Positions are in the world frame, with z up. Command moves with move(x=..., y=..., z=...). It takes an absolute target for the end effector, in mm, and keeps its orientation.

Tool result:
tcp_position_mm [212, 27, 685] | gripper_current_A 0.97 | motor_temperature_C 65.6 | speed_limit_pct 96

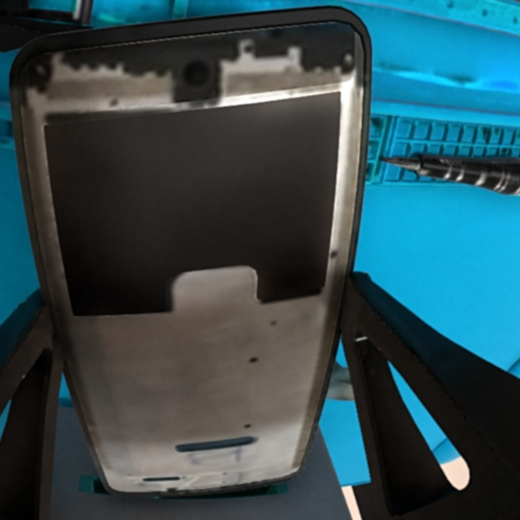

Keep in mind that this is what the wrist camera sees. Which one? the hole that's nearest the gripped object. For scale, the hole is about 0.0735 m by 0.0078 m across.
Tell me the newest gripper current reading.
0.97 A
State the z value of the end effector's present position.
685
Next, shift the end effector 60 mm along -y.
move(x=212, y=-33, z=685)
